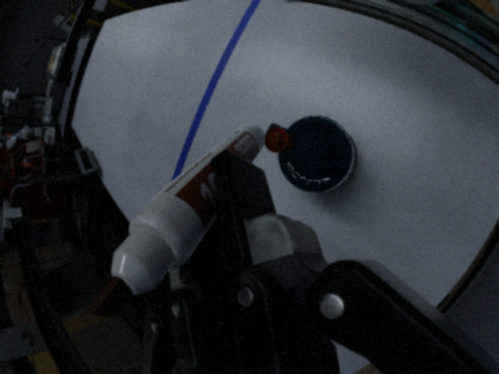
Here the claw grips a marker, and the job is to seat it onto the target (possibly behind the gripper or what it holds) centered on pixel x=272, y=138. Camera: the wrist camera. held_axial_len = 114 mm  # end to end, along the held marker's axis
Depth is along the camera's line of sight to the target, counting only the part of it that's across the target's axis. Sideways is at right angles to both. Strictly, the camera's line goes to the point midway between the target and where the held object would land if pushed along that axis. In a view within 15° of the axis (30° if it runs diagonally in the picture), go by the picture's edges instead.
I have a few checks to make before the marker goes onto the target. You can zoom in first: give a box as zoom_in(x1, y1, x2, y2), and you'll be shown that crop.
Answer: zoom_in(200, 90, 300, 190)
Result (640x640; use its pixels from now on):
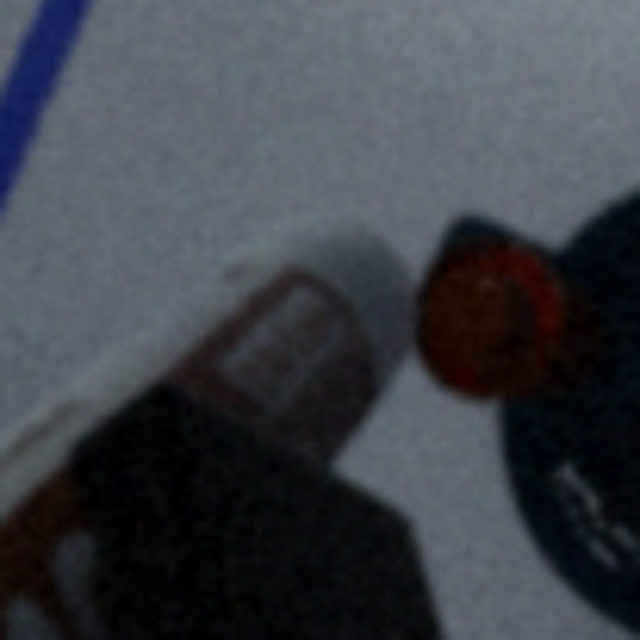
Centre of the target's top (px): [464, 312]
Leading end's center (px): [323, 308]
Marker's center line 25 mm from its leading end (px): [239, 396]
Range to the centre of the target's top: 15.0 cm
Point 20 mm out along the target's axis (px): [379, 286]
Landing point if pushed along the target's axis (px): [446, 339]

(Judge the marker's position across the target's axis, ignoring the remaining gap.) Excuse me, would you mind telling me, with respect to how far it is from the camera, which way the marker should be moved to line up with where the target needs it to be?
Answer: Nearer the camera

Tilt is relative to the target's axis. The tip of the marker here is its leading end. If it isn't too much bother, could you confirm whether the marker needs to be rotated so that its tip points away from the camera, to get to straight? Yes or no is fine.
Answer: No

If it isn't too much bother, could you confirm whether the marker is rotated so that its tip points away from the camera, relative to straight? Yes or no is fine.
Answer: Yes

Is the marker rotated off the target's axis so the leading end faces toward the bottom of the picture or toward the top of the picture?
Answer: Up

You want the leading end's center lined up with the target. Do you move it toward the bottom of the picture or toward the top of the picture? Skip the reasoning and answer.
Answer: Up

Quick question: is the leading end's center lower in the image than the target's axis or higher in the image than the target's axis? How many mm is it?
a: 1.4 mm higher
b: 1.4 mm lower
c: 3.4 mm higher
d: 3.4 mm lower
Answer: d
